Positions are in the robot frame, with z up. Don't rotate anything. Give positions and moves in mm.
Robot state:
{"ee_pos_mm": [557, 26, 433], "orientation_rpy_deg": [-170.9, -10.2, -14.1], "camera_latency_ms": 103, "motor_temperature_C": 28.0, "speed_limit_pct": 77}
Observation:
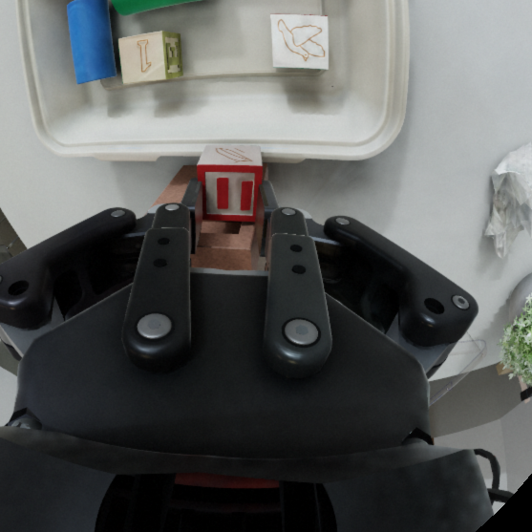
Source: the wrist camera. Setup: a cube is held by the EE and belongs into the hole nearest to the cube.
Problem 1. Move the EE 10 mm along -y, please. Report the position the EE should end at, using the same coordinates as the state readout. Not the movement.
[557, 16, 433]
